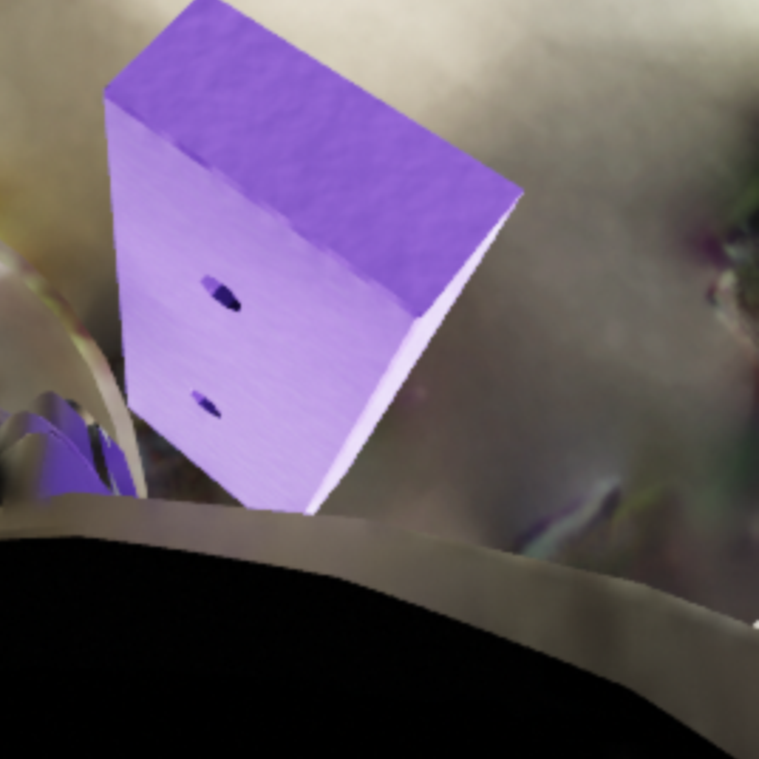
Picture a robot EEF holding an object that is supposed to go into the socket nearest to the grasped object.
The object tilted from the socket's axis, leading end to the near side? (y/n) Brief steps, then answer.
If it were straight, the object would be seen about 80° from end-on
It's seen about 73° from end-on
Its back end leans 80 - 73 = 7° to the near side, so its leading end points to the far side
So: No
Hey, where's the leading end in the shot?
(79, 412)
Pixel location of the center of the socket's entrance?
(220, 293)
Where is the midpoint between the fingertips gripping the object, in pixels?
(30, 476)
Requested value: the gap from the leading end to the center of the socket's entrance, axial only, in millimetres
26.5 mm
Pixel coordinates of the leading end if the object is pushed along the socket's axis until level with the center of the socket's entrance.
(198, 279)
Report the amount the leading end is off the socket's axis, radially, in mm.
4.1 mm
